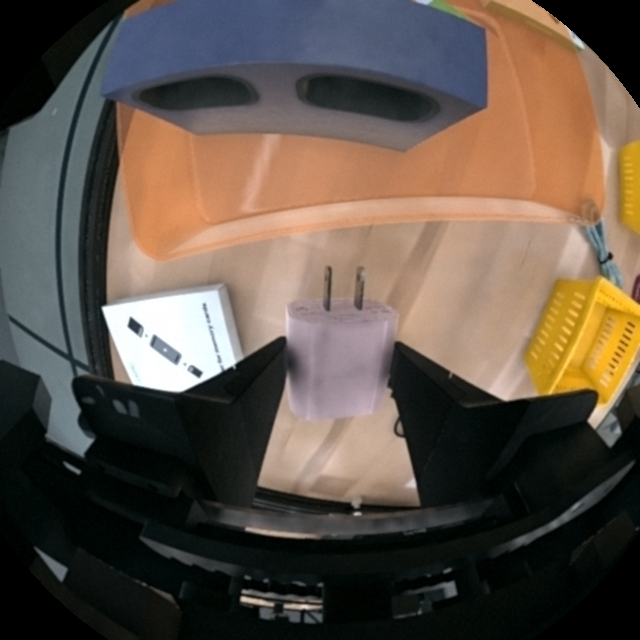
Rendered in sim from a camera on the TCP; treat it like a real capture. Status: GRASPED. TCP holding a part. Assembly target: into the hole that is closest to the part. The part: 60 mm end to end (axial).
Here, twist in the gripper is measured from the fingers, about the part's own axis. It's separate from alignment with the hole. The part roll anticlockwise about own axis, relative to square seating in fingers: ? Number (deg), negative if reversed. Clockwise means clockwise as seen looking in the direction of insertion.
-13
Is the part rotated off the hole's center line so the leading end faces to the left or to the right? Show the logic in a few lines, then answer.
Leading end at x=345, y=266
50 mm back along its center line: x=337, y=381
If it were straight, that would be at x=326, y=376
The difference has a component of 11.2 px to the right
At about 2.25 px/mm, that's 11.2 / 2.25 = 5.0 mm
Its tail end leans asin(5.0 / 50) = 6° that way, so its leading end points to the left
Final answer: left
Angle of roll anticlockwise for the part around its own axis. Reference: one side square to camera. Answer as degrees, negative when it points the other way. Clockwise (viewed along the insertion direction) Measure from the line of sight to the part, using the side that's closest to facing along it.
-17
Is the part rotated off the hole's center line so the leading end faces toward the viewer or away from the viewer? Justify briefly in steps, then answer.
If it were straight, the part would be seen about 102° from end-on
It's seen about 98° from end-on
Its tail end leans 102 - 98 = 4° toward the viewer, so its leading end points away from the viewer
Final answer: away
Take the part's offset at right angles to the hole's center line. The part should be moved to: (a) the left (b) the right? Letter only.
a
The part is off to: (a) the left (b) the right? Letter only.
b
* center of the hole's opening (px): x=367, y=99
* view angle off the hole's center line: 65 deg
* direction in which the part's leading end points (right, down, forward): [0.04, -0.94, -0.35]
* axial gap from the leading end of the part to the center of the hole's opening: 64.1 mm
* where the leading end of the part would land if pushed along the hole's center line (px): x=369, y=100
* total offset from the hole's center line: 0.8 mm
